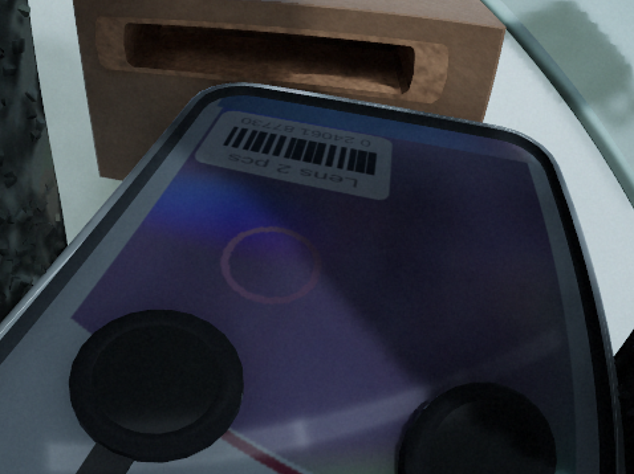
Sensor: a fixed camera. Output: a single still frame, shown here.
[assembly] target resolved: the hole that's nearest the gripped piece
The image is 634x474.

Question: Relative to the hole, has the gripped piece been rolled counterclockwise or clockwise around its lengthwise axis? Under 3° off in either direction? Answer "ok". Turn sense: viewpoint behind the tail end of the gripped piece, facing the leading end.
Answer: ok
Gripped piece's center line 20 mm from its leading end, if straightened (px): (384, 212)
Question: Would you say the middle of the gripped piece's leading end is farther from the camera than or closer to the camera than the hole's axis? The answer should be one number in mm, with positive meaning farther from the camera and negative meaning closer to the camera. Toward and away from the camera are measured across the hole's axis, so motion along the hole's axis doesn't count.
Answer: +2.1
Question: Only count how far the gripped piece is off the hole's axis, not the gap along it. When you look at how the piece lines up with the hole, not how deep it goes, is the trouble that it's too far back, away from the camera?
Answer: Yes
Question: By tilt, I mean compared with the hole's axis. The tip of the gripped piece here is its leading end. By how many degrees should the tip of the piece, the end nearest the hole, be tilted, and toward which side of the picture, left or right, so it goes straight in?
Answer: 6° to the left
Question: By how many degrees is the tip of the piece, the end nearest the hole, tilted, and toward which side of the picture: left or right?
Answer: 6° to the right
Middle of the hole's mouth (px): (263, 55)
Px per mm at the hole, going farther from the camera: 5.0
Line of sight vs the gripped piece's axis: 31°
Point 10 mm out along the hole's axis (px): (254, 78)
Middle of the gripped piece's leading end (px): (377, 125)
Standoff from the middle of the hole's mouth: 16.4 mm
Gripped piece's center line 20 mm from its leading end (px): (367, 211)
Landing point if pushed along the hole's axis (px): (372, 79)
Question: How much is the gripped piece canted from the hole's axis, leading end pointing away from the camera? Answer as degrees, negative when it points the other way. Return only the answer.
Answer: -1
